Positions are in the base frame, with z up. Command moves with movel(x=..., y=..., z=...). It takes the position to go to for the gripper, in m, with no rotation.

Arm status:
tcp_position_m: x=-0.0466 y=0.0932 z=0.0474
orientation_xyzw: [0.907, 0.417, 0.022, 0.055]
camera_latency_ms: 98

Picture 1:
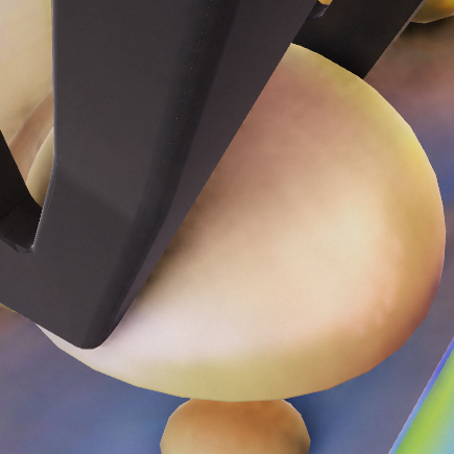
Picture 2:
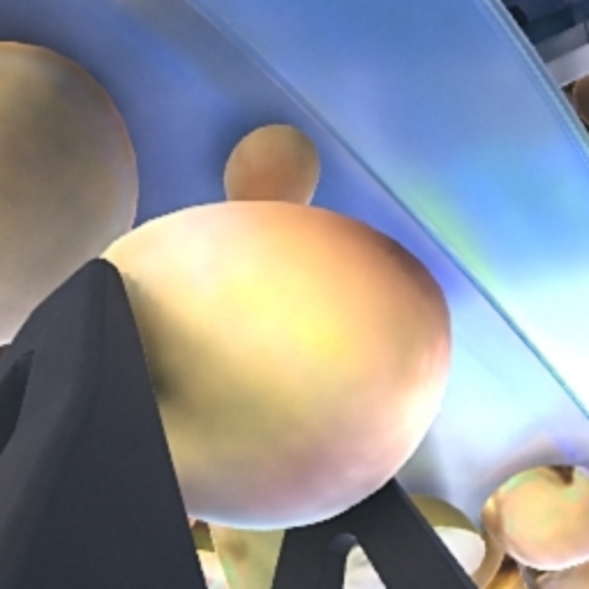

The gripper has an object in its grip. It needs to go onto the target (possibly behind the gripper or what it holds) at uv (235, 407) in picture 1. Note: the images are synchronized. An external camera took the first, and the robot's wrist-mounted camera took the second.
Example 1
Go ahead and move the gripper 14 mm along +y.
movel(x=-0.0466, y=0.1072, z=0.0474)
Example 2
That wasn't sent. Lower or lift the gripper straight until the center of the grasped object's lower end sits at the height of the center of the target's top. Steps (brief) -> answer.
Now at x=-0.0466 y=0.0932 z=0.0474
Move by x=0.0000 y=0.0000 z=-0.0341
x: -0.0466 + 0.0000 = -0.0466
y: 0.0932 + 0.0000 = 0.0932
z: 0.0474 - 0.0341 = 0.0133
=> movel(x=-0.0466, y=0.0932, z=0.0133)
